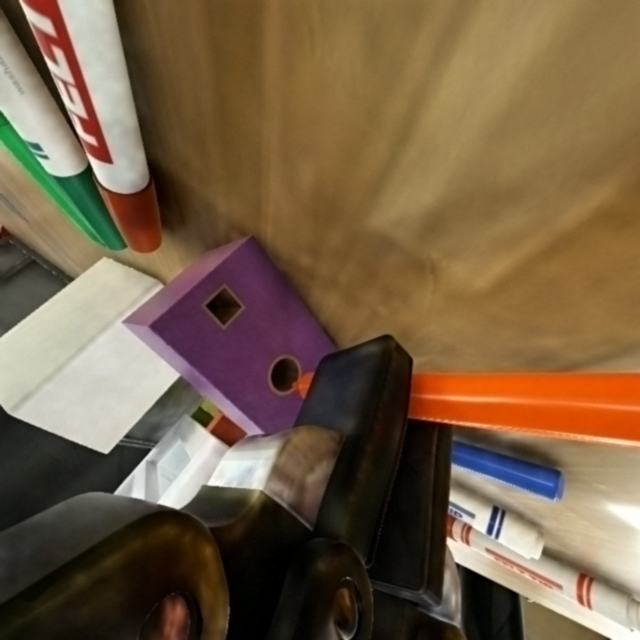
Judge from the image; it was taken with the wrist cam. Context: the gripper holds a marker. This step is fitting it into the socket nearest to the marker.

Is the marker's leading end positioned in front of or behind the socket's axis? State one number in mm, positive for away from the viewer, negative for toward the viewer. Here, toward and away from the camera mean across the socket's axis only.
3

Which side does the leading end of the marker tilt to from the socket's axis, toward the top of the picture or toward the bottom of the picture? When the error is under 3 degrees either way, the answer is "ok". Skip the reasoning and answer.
down

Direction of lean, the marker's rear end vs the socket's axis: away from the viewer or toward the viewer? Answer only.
toward

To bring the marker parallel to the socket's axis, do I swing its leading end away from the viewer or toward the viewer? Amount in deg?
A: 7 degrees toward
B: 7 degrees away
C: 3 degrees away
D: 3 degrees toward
A

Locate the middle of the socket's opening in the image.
(285, 374)

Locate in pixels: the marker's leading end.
(294, 385)

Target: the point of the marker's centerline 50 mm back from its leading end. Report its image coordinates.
(423, 394)

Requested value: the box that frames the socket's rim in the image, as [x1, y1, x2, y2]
[271, 358, 298, 391]

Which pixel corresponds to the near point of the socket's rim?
(271, 370)

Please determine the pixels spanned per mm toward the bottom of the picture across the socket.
3.1

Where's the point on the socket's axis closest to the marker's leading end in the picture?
(289, 376)

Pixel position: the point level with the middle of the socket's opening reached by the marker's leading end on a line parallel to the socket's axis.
(289, 383)
